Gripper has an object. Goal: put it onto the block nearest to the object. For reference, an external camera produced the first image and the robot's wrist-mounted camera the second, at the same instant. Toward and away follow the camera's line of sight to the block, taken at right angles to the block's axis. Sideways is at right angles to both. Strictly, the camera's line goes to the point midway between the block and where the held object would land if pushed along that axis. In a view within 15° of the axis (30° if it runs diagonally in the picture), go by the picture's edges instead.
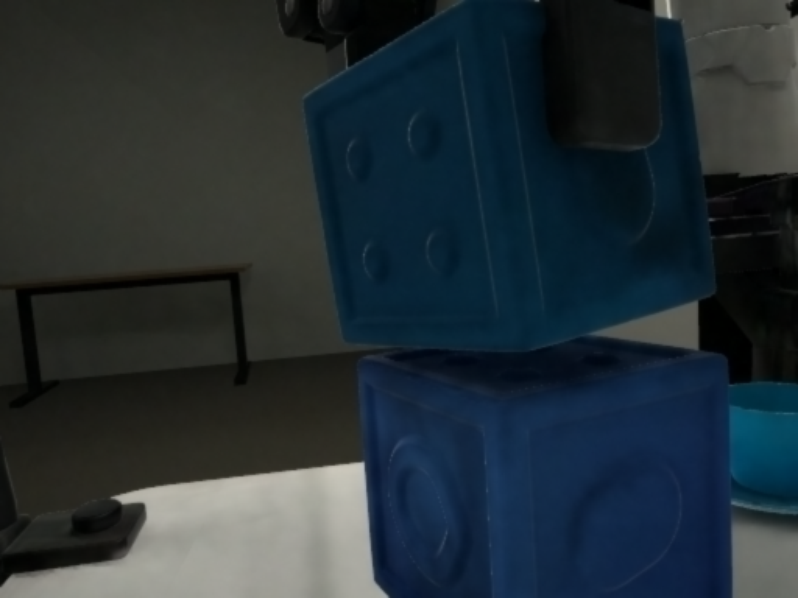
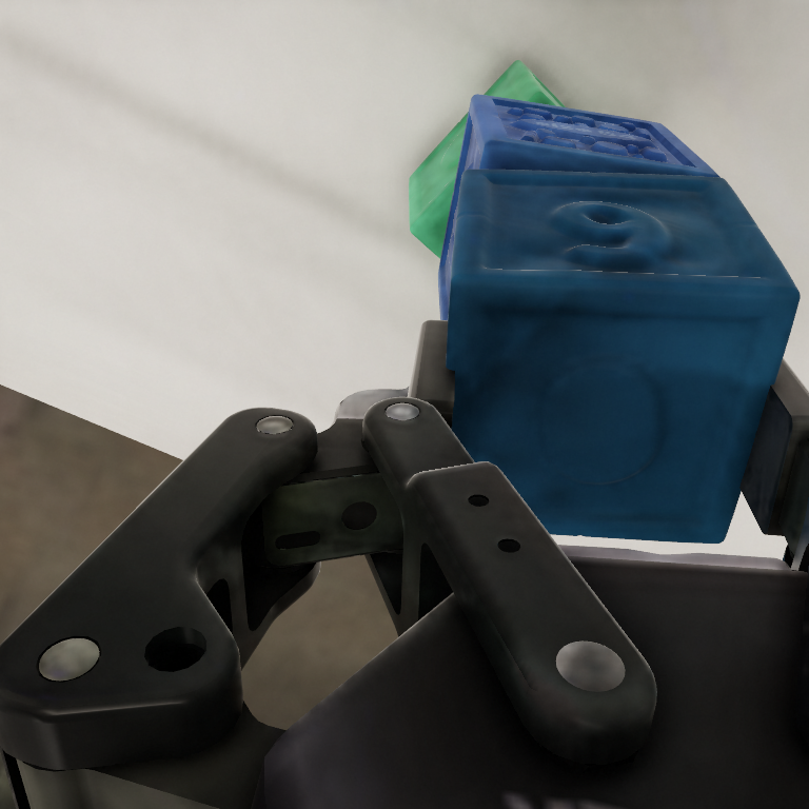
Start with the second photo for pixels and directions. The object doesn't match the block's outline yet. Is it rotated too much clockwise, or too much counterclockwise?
It's rotated too much counterclockwise.
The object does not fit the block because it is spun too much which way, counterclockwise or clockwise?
counterclockwise
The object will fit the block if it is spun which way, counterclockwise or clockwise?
clockwise
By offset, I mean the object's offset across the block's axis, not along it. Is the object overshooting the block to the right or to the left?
left
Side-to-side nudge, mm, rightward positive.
0.9 mm
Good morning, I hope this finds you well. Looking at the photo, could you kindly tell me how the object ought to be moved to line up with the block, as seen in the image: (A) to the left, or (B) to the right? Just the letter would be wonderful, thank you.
B
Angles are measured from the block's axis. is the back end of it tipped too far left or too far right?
left
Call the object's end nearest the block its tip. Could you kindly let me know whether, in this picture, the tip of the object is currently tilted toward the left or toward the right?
The tip is tilted toward the right.
